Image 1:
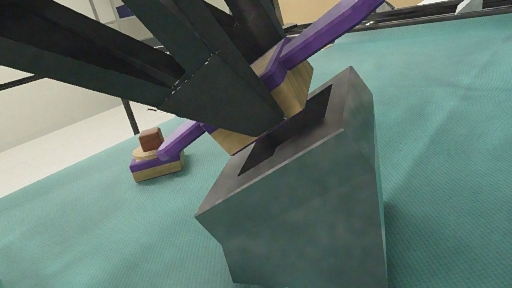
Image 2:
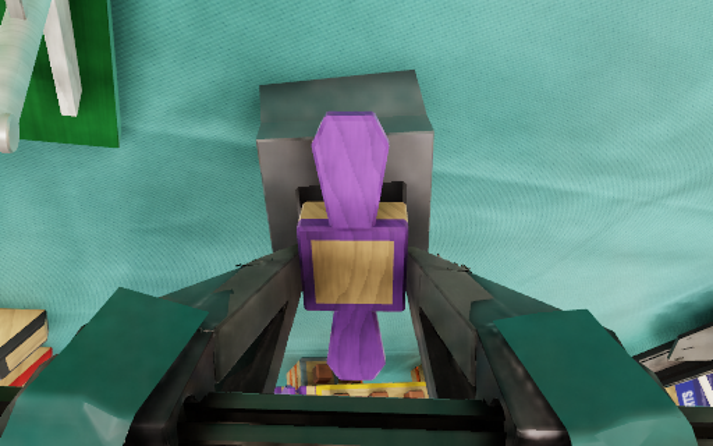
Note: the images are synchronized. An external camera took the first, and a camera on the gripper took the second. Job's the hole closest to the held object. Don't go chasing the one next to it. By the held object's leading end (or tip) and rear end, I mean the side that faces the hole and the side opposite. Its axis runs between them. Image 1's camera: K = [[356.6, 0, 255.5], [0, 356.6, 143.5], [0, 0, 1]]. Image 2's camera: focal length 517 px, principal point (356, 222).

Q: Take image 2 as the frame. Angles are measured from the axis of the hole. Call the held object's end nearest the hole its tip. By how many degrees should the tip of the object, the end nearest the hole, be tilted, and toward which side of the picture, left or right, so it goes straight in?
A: 5° to the left
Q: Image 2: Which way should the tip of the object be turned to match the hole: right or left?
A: Left
